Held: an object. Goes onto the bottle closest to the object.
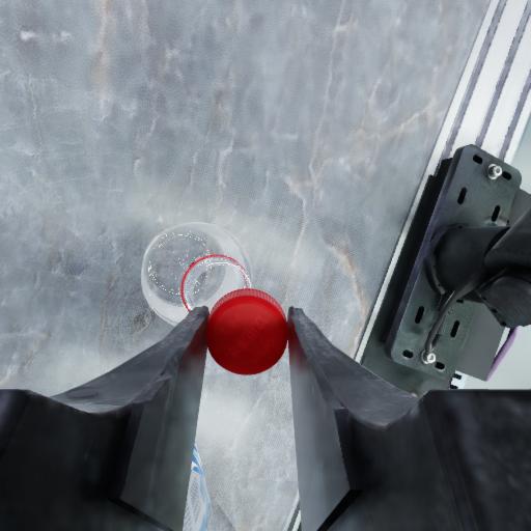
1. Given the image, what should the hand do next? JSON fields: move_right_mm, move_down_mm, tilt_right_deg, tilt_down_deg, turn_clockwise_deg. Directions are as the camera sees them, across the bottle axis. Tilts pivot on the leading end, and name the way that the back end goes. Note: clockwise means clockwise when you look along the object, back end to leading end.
{"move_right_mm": -7.3, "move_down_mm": -11.2, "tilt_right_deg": 14, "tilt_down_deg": -4, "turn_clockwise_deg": 0}
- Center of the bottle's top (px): (221, 293)
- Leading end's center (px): (247, 327)
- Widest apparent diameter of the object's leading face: 80 px
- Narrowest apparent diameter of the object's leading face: 77 px
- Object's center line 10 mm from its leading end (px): (247, 336)
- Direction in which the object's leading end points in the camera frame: [-0.04, -0.15, 0.99]
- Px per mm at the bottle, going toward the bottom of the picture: 2.6
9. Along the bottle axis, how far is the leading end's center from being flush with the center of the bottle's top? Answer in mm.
Can't tell exactly when looking along the axis: roughly 6 to 22 mm. A side view would help.
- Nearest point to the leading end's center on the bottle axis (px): (226, 297)
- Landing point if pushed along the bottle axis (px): (240, 321)
